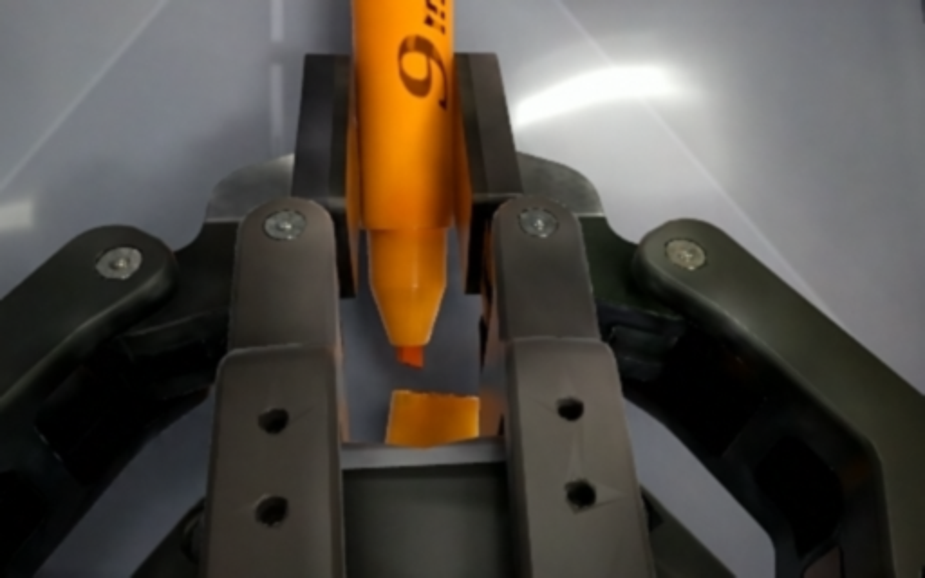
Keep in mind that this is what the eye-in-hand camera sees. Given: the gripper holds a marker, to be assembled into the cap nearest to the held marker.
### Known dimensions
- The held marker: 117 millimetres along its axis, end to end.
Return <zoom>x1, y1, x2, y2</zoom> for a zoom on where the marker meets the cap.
<zoom>270, 190, 540, 460</zoom>
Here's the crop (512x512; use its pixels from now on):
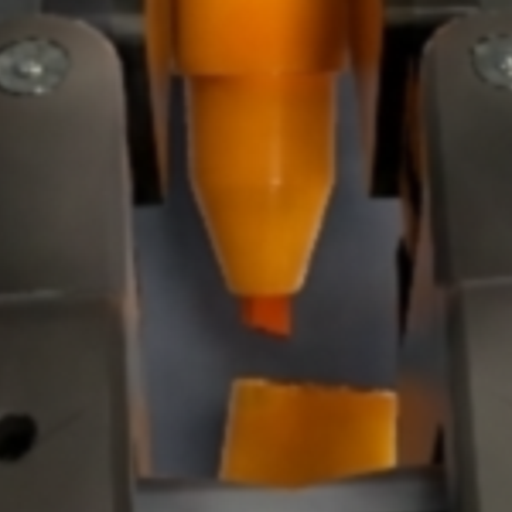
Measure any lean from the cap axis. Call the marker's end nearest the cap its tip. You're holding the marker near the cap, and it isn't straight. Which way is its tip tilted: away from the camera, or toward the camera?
away
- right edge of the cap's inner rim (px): [385, 392]
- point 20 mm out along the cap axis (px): [333, 183]
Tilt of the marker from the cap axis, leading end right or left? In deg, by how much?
6 deg right
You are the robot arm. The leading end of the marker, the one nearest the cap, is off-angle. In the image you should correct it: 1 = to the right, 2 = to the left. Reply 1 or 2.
2
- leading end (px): [270, 339]
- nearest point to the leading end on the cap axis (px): [319, 343]
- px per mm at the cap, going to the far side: 0.4
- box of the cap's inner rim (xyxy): [245, 380, 385, 393]
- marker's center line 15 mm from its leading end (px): [267, 187]
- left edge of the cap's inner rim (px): [245, 380]
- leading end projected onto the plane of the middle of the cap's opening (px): [266, 382]
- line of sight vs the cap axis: 88 deg
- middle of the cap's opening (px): [315, 386]
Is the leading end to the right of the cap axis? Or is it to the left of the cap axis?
left
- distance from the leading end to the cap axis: 4.8 mm
